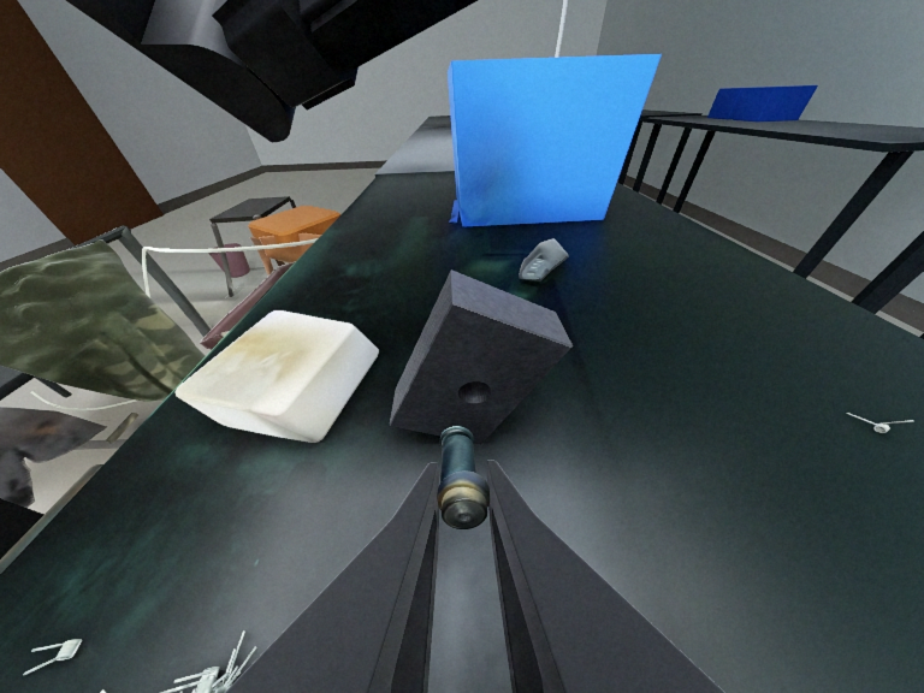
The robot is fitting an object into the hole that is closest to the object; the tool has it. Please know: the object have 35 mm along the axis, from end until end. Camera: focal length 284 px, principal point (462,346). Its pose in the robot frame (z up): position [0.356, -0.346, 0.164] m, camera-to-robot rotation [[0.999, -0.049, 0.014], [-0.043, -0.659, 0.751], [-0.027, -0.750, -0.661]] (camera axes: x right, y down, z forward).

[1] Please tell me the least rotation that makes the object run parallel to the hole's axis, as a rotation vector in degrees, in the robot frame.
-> [16, 0, 0]
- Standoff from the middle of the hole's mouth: 0.0222 m
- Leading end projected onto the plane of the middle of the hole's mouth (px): (455,397)
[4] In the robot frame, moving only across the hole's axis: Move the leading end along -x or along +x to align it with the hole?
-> +x
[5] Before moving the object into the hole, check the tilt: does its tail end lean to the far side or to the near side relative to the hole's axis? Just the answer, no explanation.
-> Near side
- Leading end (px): (456,438)
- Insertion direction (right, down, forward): [-0.04, -0.66, 0.75]
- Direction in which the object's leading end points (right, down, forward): [-0.04, -0.42, 0.91]
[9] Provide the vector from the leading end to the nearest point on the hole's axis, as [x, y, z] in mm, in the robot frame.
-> [9.5, 0.0, 2.6]
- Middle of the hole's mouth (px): (474,393)
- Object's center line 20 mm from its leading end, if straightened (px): (458,486)
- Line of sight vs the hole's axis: 51°
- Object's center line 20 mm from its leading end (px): (457,478)
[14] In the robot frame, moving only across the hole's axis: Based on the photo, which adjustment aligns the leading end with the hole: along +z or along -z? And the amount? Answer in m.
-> +z, 0.0026 m
